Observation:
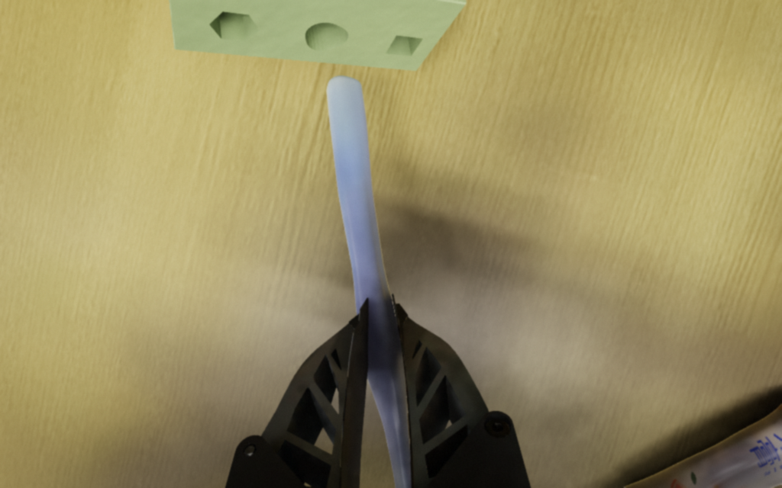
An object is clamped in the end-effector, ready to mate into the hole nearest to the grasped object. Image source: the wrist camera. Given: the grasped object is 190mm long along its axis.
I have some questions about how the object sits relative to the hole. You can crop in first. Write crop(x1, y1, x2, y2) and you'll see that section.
crop(230, 0, 480, 250)
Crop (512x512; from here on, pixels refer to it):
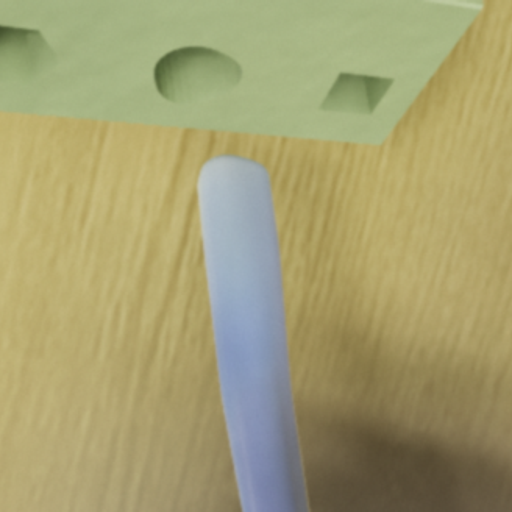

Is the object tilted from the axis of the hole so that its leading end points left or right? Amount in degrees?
0 deg

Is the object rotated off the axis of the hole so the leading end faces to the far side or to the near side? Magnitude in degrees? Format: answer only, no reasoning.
Far side, 1 deg

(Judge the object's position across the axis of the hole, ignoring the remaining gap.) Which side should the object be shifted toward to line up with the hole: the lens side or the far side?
the lens side
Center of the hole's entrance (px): [196, 76]
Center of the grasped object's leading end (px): [229, 167]
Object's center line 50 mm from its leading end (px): [262, 410]
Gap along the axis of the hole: 16.4 mm
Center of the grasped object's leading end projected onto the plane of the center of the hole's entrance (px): [218, 92]
